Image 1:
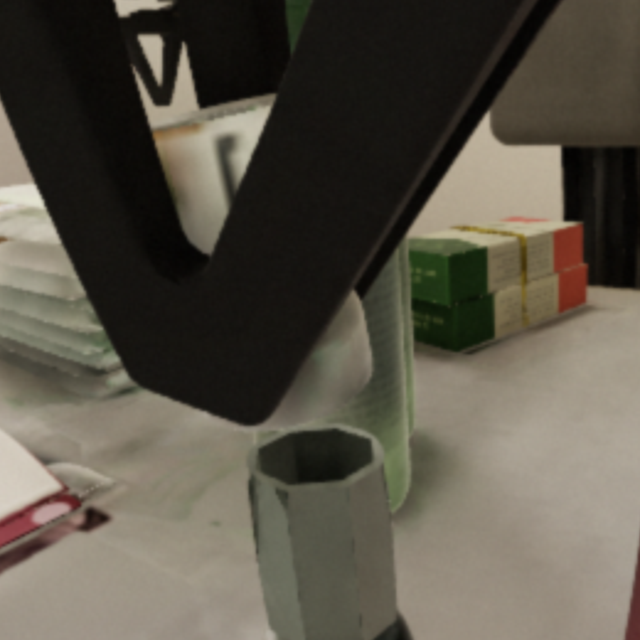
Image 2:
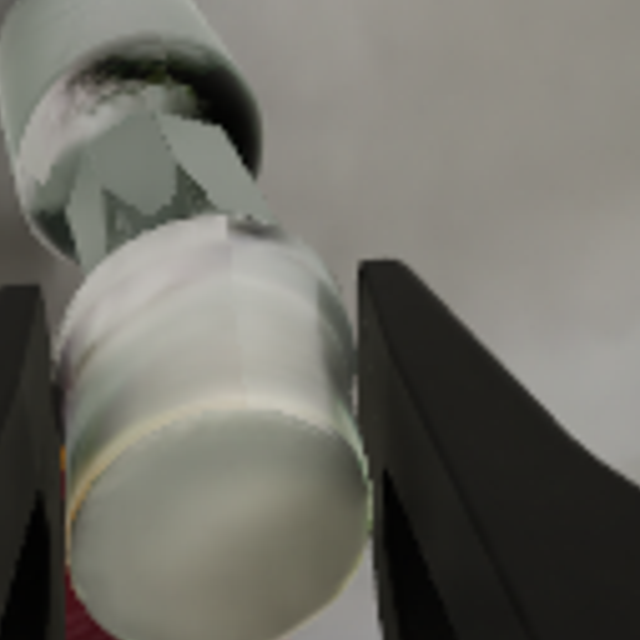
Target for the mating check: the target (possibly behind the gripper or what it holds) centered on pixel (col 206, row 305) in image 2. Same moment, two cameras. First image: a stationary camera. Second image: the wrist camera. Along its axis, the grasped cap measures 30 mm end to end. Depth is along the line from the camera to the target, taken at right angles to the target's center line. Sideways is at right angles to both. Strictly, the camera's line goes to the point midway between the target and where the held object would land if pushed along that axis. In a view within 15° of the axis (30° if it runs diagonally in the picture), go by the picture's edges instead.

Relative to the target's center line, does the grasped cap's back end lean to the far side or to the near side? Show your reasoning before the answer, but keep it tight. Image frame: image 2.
Leading end at [199, 344]
20 mm back along its center line: [211, 467]
If it were straight, that would be at [257, 482]
The difference has a component of 29.6 px to the near side
At about 13.0 px/mm, that's 29.6 / 13.0 = 2.3 mm
Its back end leans asin(2.3 / 20) = 7° that way, so its leading end points to the far side
So: near side

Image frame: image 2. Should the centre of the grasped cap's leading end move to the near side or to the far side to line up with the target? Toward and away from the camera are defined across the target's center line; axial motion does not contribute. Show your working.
Image 2: leading end at [199, 344], target at [206, 305]
Image 1: leading end at [283, 380], target at [314, 454]
Let g be the gap along the axis, d the offset away from image 2's camera, and s the offset to the right in image 2
s ≈ -1.6 mm
In image 2 it looks 2.5 mm out along the axis: 0.46 g + 0.89 d + 0.01 s = 2.5
In image 1 it looks 8.3 mm out along the axis: 0.89 g - 0.07 d + 0.45 s = 8.3
Solving: g = 10.0 mm, d = -2.3 mm
So: far side

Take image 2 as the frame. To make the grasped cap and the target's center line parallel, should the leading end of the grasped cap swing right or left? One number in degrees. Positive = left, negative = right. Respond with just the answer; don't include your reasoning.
6

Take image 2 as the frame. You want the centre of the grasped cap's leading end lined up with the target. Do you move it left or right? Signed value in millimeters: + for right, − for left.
1.6

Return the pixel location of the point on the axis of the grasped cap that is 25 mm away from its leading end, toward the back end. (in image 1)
[228, 154]

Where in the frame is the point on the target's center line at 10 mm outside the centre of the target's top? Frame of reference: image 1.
[306, 374]

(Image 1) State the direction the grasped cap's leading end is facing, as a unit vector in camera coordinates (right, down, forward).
[0.17, 0.93, 0.33]

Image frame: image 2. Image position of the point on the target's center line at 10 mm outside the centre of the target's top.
[231, 361]

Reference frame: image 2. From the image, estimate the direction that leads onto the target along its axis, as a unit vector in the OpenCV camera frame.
[-0.18, -0.28, 0.94]

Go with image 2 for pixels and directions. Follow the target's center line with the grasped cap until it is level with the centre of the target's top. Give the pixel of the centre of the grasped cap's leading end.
[176, 289]

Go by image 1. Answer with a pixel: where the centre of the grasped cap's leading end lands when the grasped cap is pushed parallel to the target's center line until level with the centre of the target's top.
[292, 462]

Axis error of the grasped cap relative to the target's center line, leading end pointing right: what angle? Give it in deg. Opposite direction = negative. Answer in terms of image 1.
8

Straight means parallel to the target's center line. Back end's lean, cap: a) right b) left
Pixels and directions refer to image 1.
b
